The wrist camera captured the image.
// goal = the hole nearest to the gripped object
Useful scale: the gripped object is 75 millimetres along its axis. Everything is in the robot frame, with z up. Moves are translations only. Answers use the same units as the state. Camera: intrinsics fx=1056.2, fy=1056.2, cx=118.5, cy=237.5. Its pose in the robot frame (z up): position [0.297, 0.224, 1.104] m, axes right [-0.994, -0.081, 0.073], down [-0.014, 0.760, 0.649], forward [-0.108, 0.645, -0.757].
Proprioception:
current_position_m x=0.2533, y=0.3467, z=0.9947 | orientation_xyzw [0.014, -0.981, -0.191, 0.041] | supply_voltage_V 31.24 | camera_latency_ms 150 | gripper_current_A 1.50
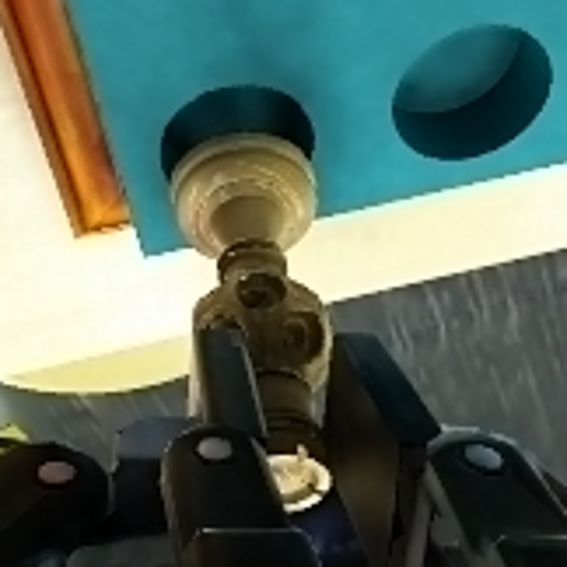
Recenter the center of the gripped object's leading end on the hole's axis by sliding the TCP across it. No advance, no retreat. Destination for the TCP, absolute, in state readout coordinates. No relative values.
x=0.2539, y=0.3423, z=0.9947
